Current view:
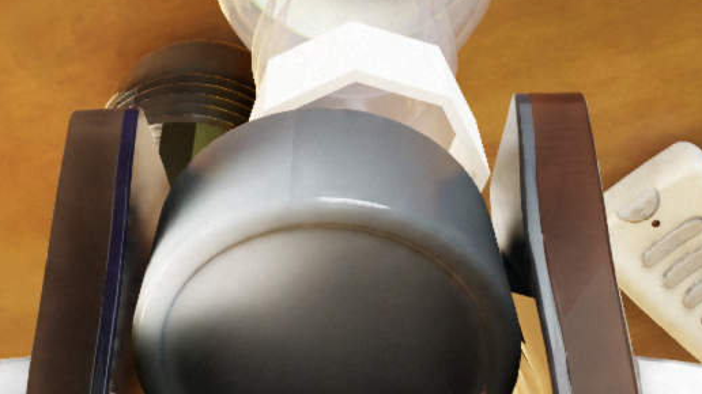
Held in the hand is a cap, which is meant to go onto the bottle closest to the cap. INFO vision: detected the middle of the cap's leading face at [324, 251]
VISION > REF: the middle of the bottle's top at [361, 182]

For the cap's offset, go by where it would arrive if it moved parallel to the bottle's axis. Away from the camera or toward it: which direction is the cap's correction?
Away from the camera.

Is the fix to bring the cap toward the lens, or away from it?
Away from the lens, 2.1 mm.

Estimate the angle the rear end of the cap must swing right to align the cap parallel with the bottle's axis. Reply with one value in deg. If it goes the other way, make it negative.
0
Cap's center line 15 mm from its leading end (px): [325, 348]
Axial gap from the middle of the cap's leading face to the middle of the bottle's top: 16.6 mm
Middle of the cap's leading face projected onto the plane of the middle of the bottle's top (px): [323, 168]
